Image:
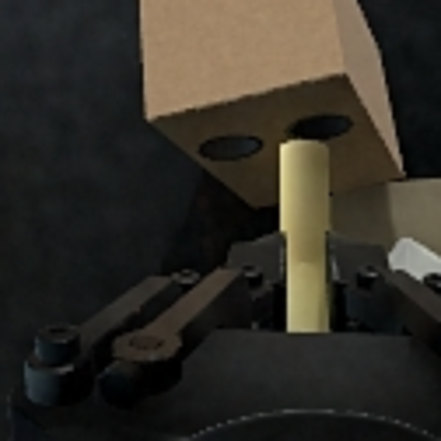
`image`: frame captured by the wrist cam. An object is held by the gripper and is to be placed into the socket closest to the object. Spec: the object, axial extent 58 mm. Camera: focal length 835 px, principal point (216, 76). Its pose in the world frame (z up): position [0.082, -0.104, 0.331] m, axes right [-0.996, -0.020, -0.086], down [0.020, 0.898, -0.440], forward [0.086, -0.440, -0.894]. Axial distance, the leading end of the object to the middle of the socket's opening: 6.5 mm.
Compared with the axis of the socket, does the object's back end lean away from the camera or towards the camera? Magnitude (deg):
away, 2°
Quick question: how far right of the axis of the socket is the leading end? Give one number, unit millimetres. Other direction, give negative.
-5.3
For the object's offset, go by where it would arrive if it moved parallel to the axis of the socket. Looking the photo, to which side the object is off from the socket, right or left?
Left
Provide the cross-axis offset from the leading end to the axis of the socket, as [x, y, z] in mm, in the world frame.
[-5.5, -0.6, -2.2]
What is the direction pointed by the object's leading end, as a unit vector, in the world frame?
[-0.01, -1.00, 0.04]
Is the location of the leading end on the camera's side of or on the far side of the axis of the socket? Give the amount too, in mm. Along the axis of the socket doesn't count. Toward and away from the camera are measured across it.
Unclear from this view: probably between 6.0 mm to the camera's side and 6.0 mm to the far side. I'd look again from closer, or from another side.
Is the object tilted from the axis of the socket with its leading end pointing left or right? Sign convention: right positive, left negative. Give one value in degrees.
7
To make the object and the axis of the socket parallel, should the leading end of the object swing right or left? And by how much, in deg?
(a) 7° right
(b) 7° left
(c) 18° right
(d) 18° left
b
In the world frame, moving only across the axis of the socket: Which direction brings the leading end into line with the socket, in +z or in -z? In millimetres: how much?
Can't tell exactly from this view: probably between 8.0 mm -z and 4.0 mm +z. A closer look or another angle would help.
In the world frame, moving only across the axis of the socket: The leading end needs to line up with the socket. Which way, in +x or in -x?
-x
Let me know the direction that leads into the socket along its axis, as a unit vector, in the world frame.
[0.11, -0.99, 0.00]
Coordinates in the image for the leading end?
(303, 147)
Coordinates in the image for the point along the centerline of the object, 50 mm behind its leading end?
(306, 325)
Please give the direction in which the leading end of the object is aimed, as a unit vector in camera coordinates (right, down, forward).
[0.03, -0.91, 0.40]
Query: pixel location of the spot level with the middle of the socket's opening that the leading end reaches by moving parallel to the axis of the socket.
(300, 127)
